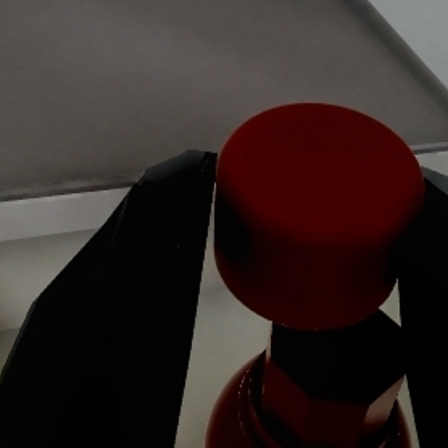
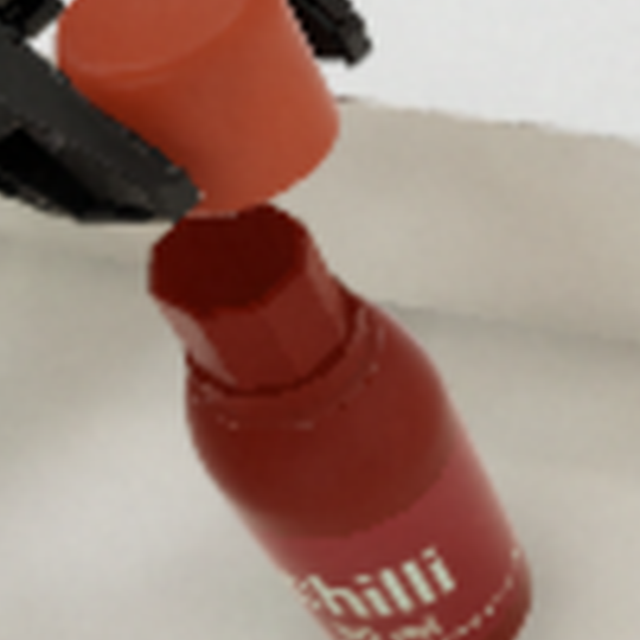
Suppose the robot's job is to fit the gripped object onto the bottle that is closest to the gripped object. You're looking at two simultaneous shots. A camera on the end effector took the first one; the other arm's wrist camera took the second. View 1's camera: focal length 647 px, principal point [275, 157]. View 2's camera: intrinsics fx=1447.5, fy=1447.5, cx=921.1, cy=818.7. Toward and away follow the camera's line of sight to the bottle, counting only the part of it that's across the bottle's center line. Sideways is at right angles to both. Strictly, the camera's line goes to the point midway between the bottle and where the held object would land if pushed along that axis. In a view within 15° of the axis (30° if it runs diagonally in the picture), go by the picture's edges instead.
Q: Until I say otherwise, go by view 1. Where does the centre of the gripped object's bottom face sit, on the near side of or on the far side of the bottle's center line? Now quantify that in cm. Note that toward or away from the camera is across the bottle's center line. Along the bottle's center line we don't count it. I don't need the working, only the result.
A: 0.29 cm to the far side

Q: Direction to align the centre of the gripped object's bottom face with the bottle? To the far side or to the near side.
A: near side

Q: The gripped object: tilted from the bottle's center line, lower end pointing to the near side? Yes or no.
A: no
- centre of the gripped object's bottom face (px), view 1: [306, 249]
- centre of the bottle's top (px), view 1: [338, 340]
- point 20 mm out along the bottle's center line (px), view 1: [360, 262]
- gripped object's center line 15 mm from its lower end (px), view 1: [318, 186]
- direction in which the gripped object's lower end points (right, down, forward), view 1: [-0.08, 0.72, 0.69]
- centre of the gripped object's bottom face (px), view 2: [237, 144]
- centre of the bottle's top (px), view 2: [228, 258]
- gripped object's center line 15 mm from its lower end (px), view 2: [180, 44]
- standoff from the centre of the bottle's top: 1.68 cm
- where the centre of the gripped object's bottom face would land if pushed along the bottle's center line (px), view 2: [286, 236]
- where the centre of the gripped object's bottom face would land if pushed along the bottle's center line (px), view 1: [293, 314]
